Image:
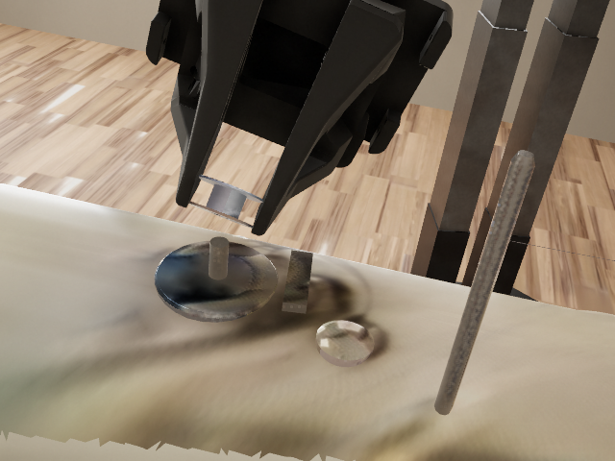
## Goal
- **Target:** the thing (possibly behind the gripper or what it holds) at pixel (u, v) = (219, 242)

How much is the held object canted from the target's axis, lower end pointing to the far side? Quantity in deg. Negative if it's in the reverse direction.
-34
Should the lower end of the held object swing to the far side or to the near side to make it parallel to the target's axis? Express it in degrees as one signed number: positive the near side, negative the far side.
-34
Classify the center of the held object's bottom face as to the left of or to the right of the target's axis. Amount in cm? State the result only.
0.00 cm
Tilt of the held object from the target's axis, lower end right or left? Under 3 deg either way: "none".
left
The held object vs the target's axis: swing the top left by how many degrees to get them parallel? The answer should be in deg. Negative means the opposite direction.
+19
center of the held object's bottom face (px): [220, 216]
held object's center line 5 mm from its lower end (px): [227, 199]
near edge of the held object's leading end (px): [228, 217]
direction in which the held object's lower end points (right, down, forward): [-0.36, 0.93, -0.05]
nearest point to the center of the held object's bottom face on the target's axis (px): [220, 217]
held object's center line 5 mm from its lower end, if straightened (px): [221, 201]
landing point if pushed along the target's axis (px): [219, 240]
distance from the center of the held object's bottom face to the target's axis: 0.09 cm
